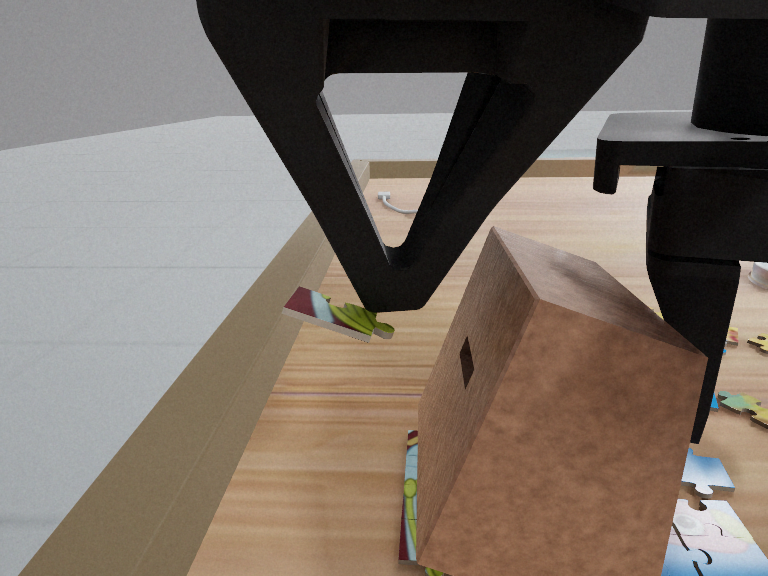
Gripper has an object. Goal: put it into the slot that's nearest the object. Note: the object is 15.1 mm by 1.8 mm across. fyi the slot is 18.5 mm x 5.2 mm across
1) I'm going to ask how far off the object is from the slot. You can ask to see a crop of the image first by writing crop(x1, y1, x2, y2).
crop(250, 170, 550, 470)
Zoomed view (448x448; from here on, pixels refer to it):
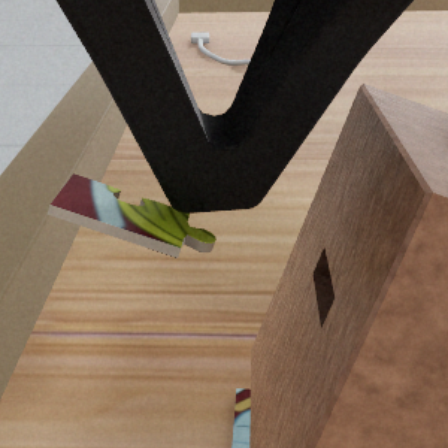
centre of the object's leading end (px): [214, 244]
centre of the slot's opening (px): [323, 284]
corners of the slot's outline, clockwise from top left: [324, 246], [335, 297], [321, 328], [312, 273]
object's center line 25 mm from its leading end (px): [61, 193]
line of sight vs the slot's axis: 77°
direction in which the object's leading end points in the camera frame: [0.95, 0.32, 0.03]
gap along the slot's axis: 0.0171 m
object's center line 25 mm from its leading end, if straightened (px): [61, 192]
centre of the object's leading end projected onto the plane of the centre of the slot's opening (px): [317, 279]

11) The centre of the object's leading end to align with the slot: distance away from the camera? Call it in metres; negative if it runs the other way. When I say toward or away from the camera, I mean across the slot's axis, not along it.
-0.0047

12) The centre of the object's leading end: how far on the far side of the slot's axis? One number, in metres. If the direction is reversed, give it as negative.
0.0047
